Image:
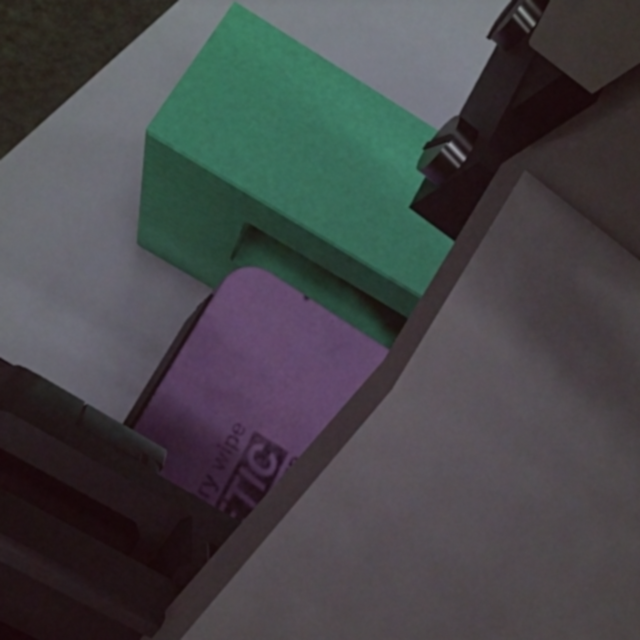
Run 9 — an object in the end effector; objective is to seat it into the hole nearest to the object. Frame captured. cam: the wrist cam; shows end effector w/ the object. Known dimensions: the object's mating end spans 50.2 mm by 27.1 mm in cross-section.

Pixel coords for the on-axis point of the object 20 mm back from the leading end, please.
[275, 396]
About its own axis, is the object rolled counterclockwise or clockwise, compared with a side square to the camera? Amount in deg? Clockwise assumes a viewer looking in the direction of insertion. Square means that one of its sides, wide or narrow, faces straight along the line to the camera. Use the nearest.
14 degrees clockwise
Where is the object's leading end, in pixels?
[314, 322]
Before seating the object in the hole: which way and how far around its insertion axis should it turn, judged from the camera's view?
counterclockwise 7°
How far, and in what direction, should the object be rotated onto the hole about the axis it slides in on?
7 degrees counterclockwise
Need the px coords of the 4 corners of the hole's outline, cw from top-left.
[245, 220], [431, 332], [389, 354], [227, 259]
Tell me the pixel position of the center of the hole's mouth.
[323, 293]
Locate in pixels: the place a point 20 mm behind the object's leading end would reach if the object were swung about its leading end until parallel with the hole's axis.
[274, 397]
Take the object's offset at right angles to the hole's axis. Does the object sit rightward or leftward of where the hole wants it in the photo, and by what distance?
Rightward, 1.6 mm
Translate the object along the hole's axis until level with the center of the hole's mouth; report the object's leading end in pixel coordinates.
[345, 266]
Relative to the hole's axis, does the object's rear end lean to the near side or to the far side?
near side
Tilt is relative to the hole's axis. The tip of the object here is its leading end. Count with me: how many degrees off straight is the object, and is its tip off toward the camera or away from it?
3 degrees, away from the camera.
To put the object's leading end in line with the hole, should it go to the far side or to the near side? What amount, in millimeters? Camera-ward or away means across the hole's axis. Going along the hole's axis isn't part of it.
23.0 mm to the far side
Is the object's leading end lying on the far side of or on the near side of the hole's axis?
near side
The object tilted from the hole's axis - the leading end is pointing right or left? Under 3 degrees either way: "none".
none
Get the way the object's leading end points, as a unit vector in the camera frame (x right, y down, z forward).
[0.43, -0.82, 0.38]
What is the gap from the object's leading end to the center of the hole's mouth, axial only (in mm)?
16.0
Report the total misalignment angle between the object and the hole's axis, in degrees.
3
